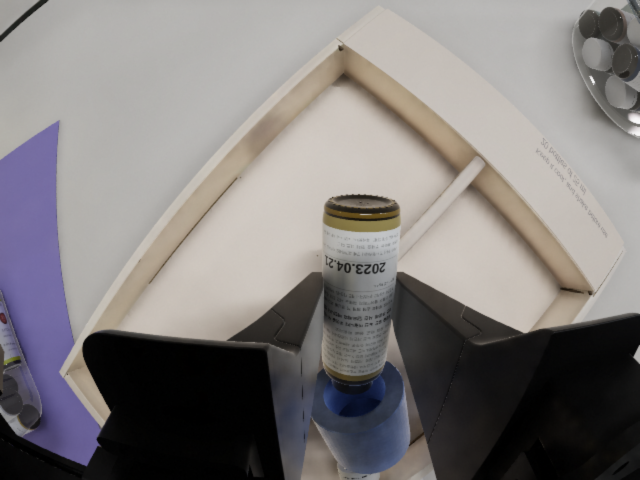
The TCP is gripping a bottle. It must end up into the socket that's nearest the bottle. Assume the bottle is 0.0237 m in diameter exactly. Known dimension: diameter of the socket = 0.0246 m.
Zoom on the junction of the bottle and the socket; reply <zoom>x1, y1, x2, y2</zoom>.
<zoom>140, 100, 520, 480</zoom>
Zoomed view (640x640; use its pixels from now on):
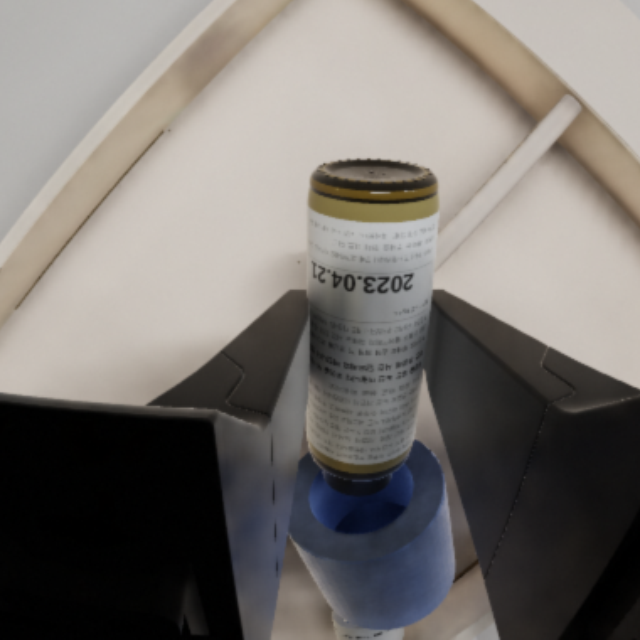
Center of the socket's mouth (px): [360, 489]
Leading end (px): [357, 472]
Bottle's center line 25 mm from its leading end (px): [363, 384]
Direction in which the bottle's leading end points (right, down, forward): [0.00, 0.95, 0.32]
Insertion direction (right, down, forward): [0.25, 0.86, 0.45]
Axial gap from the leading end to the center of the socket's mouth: 3.6 mm
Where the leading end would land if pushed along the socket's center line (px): [360, 480]
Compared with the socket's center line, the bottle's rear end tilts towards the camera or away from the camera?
Away
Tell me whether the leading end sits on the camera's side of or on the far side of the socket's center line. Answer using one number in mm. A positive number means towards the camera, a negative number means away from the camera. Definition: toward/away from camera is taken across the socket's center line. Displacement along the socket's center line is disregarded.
-2.6
